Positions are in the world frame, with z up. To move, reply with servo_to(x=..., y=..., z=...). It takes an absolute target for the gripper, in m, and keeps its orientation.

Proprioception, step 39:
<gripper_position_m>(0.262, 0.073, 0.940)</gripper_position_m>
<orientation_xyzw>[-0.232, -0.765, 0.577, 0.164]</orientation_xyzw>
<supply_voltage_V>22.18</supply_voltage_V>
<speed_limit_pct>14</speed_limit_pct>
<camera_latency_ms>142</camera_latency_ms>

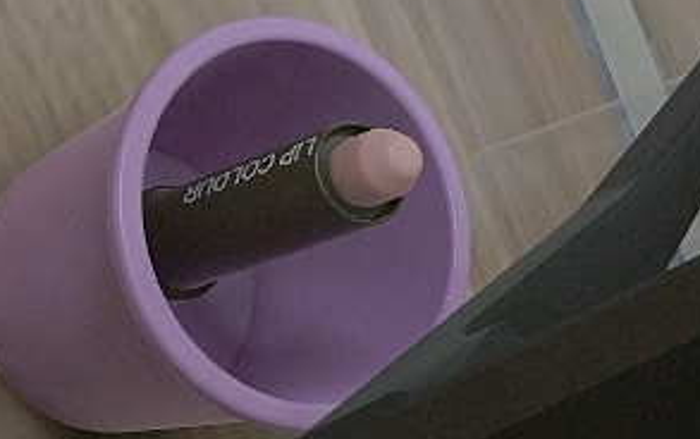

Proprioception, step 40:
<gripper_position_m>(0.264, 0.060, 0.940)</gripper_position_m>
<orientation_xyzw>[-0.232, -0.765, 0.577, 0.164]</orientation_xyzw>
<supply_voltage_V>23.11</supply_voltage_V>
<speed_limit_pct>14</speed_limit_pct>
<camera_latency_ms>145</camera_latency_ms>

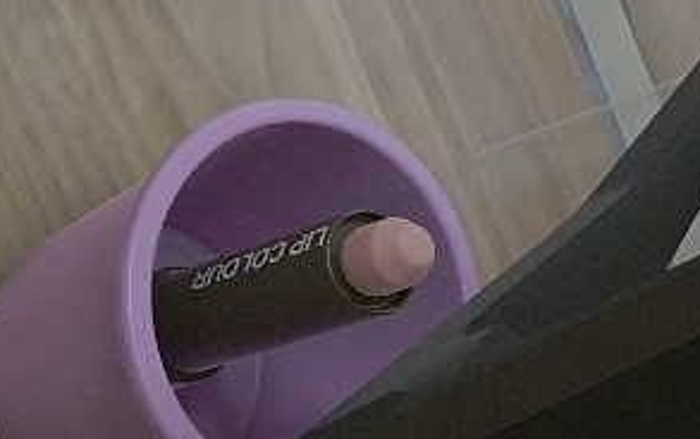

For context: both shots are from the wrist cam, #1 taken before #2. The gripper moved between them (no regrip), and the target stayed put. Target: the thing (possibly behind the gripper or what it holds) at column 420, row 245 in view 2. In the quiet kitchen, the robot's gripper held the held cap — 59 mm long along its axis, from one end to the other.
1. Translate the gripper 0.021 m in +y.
servo_to(x=0.264, y=0.081, z=0.940)
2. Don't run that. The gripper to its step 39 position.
servo_to(x=0.262, y=0.073, z=0.940)
